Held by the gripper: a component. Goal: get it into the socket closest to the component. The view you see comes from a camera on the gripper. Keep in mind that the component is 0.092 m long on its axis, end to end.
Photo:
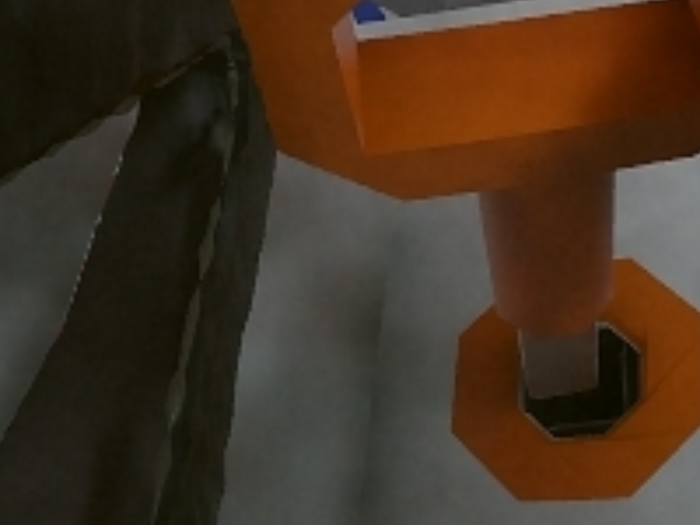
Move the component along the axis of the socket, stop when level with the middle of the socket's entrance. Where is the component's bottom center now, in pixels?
[564, 380]
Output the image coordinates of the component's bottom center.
[558, 374]
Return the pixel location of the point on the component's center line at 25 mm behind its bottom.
[550, 273]
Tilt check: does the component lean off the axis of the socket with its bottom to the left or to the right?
left
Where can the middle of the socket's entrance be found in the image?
[577, 377]
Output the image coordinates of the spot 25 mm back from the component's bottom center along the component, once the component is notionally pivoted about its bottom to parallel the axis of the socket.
[485, 292]
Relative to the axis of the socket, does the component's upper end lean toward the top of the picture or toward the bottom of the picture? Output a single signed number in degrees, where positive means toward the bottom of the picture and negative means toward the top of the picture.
-4.5
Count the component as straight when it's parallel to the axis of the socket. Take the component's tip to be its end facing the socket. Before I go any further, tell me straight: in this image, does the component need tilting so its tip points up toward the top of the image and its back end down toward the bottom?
Yes
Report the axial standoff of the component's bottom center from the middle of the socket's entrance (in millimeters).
2.4
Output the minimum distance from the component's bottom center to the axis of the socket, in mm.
1.6
